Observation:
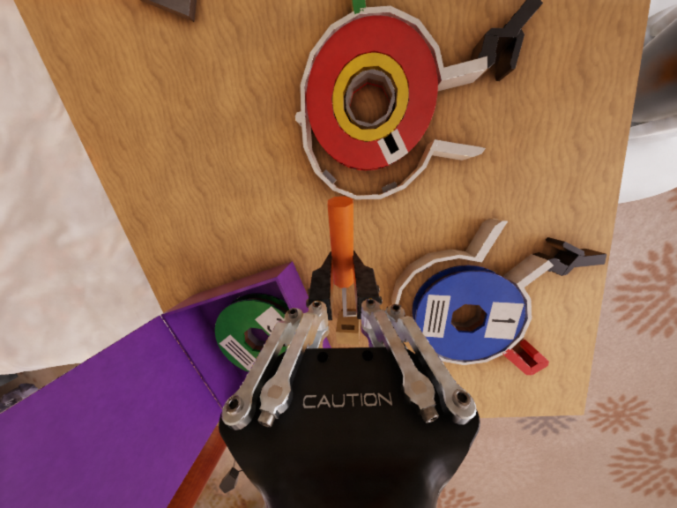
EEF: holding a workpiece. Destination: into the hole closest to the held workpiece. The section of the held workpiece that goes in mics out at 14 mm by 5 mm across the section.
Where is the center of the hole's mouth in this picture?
(347, 327)

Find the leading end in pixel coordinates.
(349, 314)

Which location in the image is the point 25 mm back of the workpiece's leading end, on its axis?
(349, 299)

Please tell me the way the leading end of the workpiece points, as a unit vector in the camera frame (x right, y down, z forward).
[0.05, 0.79, 0.62]

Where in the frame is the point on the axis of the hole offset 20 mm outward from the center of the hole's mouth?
(347, 315)

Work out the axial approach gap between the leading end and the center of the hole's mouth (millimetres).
25.7

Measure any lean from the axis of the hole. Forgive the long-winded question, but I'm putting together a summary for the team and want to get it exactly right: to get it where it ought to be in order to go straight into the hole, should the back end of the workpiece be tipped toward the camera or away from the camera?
Away

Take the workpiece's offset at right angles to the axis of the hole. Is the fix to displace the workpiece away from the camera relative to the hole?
Yes

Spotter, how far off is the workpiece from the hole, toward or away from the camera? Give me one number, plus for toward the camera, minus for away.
+3.0 mm

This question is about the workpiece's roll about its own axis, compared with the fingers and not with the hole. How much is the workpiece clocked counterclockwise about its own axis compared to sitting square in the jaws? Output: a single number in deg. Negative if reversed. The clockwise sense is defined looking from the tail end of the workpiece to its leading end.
1

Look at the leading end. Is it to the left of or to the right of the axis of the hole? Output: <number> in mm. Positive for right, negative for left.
2.8

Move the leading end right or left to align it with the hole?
Left
